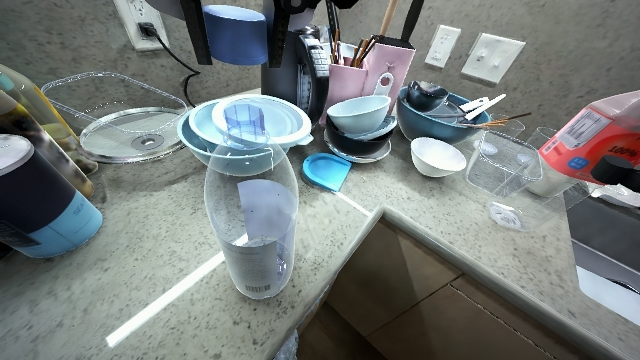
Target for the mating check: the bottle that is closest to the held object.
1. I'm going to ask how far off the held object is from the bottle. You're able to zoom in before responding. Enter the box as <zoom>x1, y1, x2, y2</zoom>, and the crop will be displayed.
<zoom>130, 0, 330, 200</zoom>
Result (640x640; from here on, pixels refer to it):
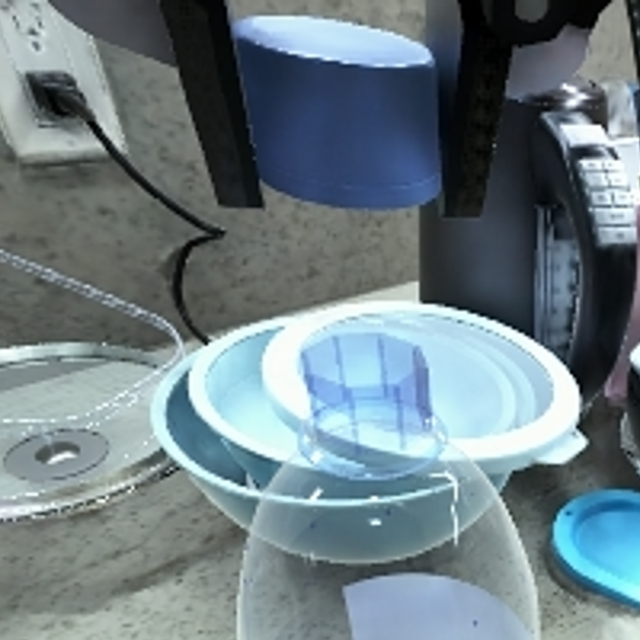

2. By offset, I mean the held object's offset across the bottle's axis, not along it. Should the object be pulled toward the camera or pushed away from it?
pulled

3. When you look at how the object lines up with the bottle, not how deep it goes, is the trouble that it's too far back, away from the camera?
Yes

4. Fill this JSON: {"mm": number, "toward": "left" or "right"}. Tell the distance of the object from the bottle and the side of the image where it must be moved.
{"mm": 1.6, "toward": "left"}

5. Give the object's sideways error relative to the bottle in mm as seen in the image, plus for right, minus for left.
+1.6 mm

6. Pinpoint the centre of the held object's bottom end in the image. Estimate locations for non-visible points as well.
(351, 176)

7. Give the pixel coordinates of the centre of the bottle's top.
(364, 359)

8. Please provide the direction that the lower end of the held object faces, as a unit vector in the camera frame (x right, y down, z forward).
[-0.17, 0.68, 0.71]

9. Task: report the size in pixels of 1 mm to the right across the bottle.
5.3

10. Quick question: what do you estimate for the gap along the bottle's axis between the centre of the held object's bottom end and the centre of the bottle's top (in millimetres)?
31.2 mm

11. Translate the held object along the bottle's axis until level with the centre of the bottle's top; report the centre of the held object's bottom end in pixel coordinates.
(371, 349)

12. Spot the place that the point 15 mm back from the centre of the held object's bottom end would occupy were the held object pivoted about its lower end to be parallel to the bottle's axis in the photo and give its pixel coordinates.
(338, 67)
